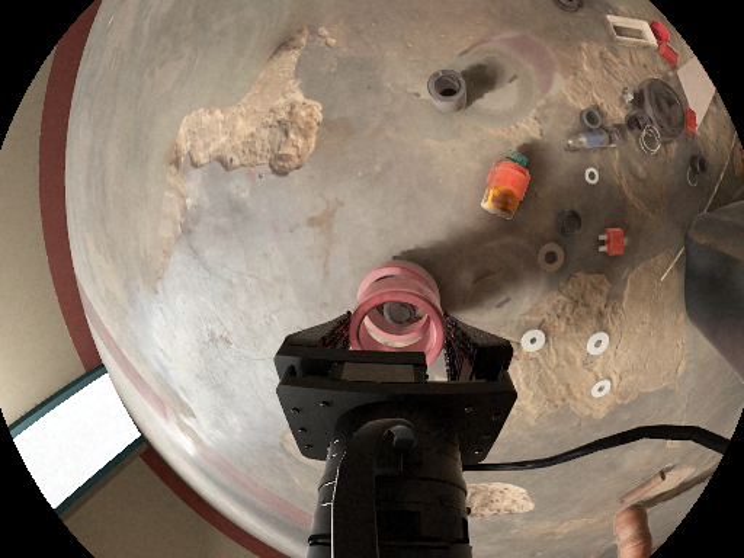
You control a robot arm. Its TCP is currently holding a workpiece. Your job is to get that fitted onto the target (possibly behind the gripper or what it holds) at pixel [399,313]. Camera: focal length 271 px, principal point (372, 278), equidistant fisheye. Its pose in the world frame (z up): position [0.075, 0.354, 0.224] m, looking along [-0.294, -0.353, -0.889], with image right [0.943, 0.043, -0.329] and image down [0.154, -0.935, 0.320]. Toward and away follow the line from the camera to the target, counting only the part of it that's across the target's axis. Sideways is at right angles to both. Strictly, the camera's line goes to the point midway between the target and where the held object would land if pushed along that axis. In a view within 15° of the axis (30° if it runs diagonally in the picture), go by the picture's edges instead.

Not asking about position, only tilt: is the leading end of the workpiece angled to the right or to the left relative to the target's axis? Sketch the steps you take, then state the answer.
Leading end at (397, 318)
20 mm back along its center line: (397, 330)
If it were straight, that would be at (390, 330)
The difference has a component of 6.0 px to the right
At about 1.37 px/mm, that's 6.0 / 1.37 = 4.4 mm
Its tail end leans asin(4.4 / 20) = 13° that way, so its leading end points to the left
=> left

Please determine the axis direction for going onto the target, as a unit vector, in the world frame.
[0.00, 0.00, -1.00]

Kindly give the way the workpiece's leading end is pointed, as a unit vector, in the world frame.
[-0.24, -0.03, -0.97]

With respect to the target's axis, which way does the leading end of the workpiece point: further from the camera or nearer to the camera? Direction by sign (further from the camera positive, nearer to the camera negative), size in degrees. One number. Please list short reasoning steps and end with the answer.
Leading end at (397, 318)
20 mm back along its center line: (397, 330)
If it were straight, that would be at (390, 330)
The difference has a component of 2.5 px nearer to the camera
At about 1.14 px/mm, that's 2.5 / 1.14 = 2.2 mm
Its tail end leans asin(2.2 / 20) = 6° that way, so its leading end points further from the camera
=> 6
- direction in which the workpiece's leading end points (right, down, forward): [0.09, -0.32, 0.94]
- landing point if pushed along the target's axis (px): (400, 313)
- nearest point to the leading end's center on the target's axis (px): (396, 317)
